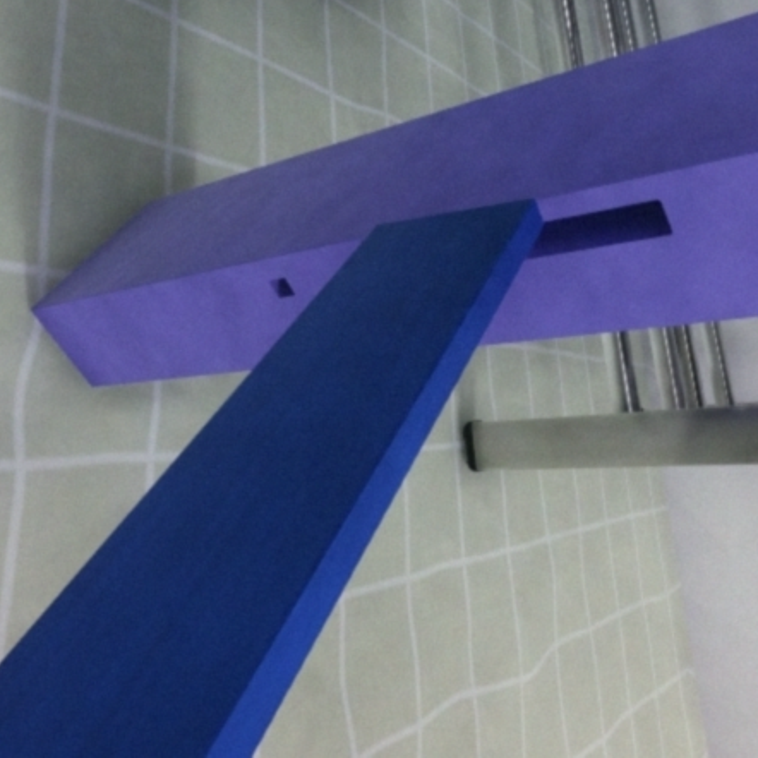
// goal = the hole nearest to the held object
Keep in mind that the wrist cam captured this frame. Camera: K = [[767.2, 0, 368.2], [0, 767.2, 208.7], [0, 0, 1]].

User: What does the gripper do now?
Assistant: Tilt the held object's tail end 4.3 degrees right, pivoting on its leading end. Move the held object 16.0 mm right and 7.2 mm farther from the camera. Then guide it straight in.
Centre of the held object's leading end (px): (455, 224)
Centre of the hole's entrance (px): (578, 233)
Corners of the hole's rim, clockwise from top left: (492, 232), (660, 198), (673, 234), (507, 262)
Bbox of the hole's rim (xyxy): [492, 198, 673, 262]
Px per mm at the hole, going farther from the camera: 5.3
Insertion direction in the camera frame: [0.39, -0.55, 0.74]
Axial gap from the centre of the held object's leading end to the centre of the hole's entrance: 18.0 mm
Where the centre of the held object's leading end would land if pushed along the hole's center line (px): (492, 156)
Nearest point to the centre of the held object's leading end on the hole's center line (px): (553, 310)
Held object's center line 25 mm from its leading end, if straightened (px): (384, 355)
